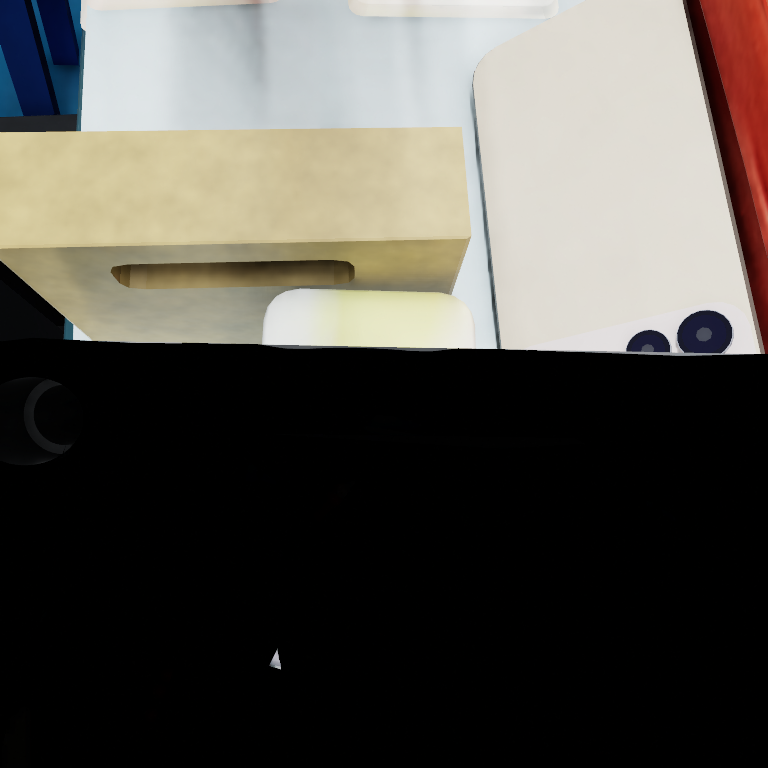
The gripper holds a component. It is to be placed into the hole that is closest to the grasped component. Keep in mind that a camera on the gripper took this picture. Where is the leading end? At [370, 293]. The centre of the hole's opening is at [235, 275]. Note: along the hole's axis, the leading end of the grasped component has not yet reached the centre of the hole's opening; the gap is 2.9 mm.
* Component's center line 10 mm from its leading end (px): [369, 328]
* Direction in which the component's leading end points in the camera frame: [0.01, -0.96, 0.28]
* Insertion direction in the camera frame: [-0.04, -0.96, 0.27]
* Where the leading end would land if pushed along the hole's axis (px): [370, 283]
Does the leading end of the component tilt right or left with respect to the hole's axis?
Right
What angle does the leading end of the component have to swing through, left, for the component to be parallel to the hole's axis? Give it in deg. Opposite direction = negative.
3
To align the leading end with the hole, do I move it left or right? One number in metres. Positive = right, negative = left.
-0.0344
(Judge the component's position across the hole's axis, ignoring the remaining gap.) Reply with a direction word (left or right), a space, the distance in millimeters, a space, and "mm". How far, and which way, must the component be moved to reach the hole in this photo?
left 34.4 mm
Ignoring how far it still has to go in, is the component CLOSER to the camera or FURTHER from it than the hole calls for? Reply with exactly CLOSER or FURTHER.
FURTHER
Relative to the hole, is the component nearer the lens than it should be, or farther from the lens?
Farther
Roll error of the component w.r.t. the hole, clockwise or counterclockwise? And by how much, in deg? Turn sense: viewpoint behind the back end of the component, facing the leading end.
1° clockwise
